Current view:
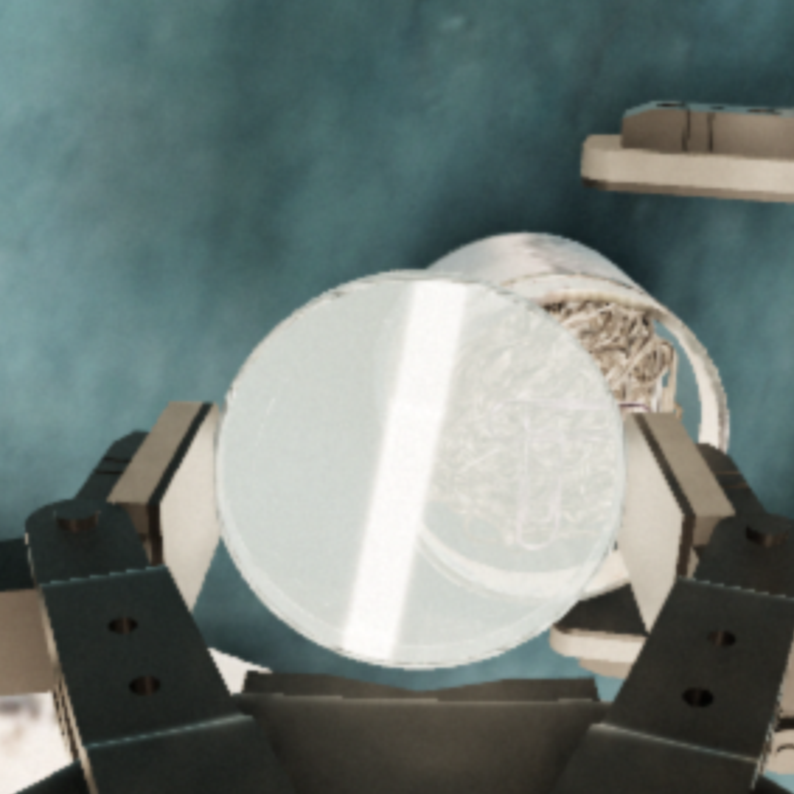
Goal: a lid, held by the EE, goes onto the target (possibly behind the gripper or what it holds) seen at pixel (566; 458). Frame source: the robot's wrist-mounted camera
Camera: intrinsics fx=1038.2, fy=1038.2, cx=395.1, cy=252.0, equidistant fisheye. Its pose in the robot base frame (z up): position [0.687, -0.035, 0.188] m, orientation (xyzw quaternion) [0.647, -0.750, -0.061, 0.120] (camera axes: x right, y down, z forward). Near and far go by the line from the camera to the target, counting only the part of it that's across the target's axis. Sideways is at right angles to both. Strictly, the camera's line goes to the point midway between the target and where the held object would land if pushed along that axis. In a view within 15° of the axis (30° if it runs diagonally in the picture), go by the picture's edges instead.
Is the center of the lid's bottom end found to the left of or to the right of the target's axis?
left
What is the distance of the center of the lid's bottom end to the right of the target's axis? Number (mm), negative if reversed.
-21.7
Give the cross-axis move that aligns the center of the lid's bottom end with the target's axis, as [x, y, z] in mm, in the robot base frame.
[-6.2, -24.2, 0.0]
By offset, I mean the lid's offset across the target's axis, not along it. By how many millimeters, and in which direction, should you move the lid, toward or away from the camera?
12.3 mm away from the camera
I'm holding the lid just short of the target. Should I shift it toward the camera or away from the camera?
I should shift it away from the camera.
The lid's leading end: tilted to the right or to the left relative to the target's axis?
right
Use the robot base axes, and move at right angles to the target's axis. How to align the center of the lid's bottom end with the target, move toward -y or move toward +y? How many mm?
-y, 24.2 mm
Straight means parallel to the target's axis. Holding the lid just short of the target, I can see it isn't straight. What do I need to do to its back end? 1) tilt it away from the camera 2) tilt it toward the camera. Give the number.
1
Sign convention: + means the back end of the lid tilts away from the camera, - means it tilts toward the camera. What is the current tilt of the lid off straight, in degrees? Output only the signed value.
-10
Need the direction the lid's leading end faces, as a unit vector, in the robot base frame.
[-0.15, -0.10, -0.98]
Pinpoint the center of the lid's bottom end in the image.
[420, 469]
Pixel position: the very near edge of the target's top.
[504, 304]
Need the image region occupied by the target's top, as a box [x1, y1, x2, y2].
[390, 289, 729, 604]
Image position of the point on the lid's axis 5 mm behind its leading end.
[420, 480]
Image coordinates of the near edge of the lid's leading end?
[339, 285]
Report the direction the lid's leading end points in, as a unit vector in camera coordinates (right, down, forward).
[0.02, -0.12, 0.99]
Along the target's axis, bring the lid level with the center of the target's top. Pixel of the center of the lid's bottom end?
[415, 451]
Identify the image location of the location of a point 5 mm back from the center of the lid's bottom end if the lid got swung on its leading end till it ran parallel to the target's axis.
[424, 484]
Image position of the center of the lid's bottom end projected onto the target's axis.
[577, 476]
